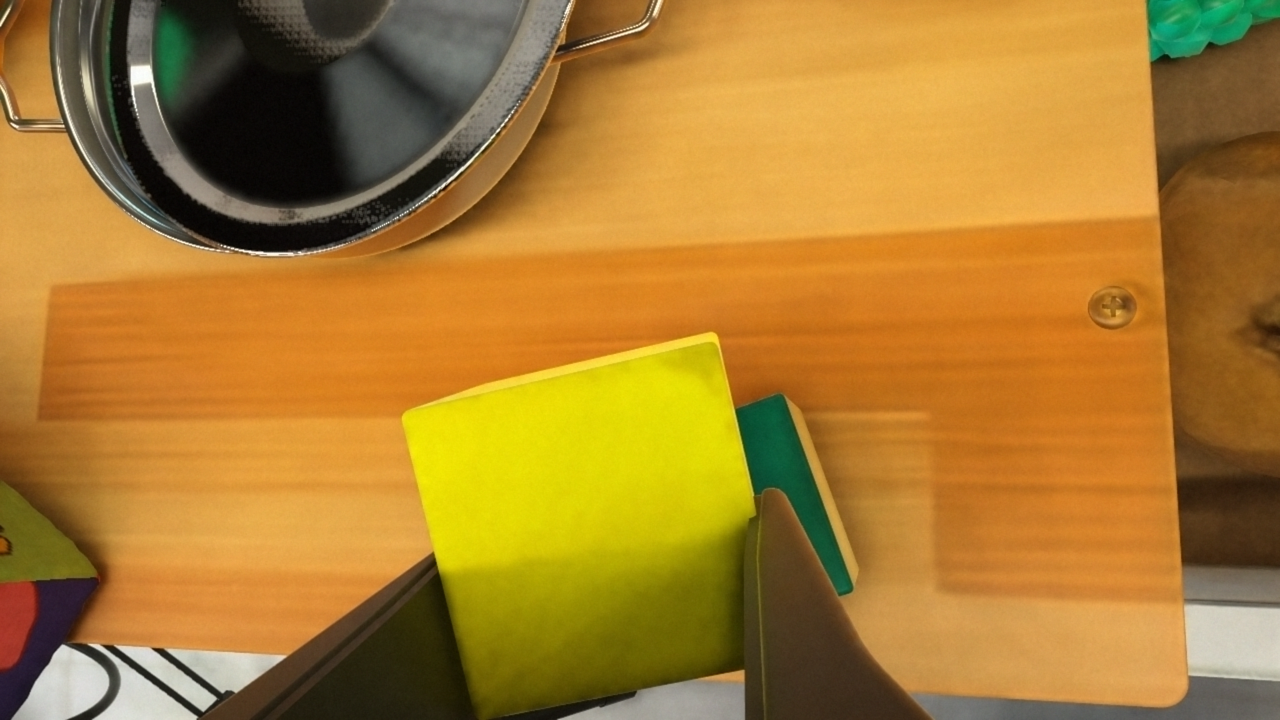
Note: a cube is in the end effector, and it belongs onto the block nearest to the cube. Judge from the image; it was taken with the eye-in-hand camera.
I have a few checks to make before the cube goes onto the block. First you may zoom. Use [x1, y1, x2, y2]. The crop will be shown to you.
[370, 80, 1010, 720]
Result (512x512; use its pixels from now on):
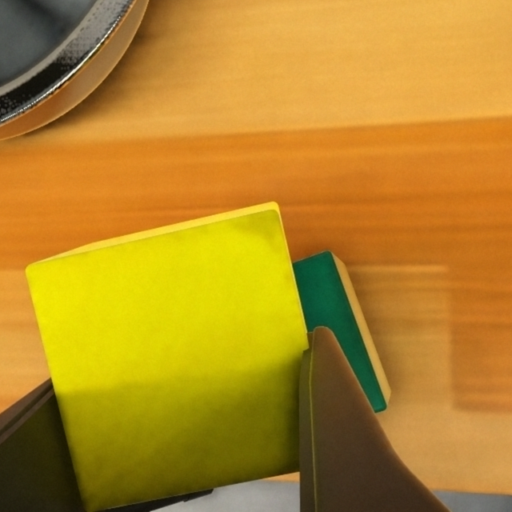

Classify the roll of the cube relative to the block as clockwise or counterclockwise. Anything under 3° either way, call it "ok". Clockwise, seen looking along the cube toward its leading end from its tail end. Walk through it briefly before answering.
Across its leading end, its midline runs from (110, 337) to (299, 296)
Matched to the block, that would run from (113, 347) to (295, 285)
So it's rolled about 7° clockwise
Answer: clockwise

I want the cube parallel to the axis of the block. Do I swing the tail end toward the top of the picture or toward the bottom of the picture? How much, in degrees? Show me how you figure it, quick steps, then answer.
Leading end at (203, 317)
20 mm back along its center line: (187, 347)
If it were straight, that would be at (159, 316)
The difference has a component of 31.3 px toward the bottom of the picture
At about 8.1 px/mm, that's 31.3 / 8.1 = 3.9 mm
Its tail end leans asin(3.9 / 20) = 11° that way, so its leading end points toward the top of the picture
Answer: 11° up

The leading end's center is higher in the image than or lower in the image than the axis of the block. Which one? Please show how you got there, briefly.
Leading end at (203, 317), block at (279, 353)
Gap along the axis ≈ 21.7 mm
Pushed straight on, it lands at (236, 317)
Its miss has a component of 35.9 px toward the top of the picture
Scale that way ≈ 5.67 px/mm
Offset = 35.9 / 5.67 = 6.3 mm
Answer: higher

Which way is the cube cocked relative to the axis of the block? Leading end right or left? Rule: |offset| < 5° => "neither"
left

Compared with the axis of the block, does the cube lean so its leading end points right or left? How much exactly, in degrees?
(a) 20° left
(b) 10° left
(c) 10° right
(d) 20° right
b

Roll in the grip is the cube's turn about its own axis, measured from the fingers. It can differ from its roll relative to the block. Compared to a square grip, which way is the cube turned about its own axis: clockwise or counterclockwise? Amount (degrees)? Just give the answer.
1° counterclockwise
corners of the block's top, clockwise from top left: (180, 300), (331, 248), (388, 411), (228, 458)
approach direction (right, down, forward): [0.26, 0.13, 0.96]
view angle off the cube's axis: 12°
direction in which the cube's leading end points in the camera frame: [0.08, -0.06, 0.99]
